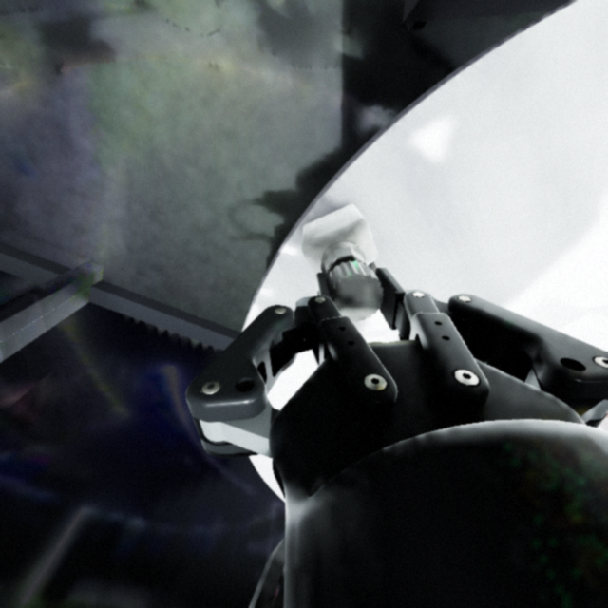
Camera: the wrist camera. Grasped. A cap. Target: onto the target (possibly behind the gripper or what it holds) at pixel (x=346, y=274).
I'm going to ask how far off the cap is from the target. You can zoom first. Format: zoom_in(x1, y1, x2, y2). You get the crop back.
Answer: zoom_in(280, 230, 380, 330)
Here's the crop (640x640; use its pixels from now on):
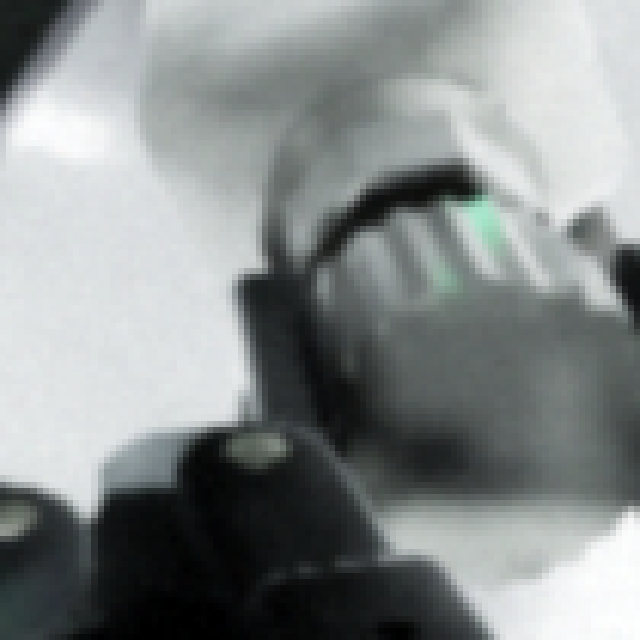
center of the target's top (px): (424, 288)
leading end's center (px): (448, 356)
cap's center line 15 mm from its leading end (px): (480, 425)
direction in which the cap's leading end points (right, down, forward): [-0.04, -0.48, 0.88]
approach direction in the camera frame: [0.02, -0.49, 0.87]
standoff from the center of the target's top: 7.5 mm
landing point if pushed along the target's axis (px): (439, 324)
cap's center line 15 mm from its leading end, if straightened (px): (469, 428)
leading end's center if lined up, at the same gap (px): (432, 319)
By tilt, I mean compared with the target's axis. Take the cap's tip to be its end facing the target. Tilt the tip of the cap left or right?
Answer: Right
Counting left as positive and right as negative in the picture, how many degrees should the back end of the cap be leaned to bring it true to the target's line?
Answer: 4°
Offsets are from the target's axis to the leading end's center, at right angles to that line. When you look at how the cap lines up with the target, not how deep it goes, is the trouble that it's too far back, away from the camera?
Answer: Yes
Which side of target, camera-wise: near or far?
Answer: Far.
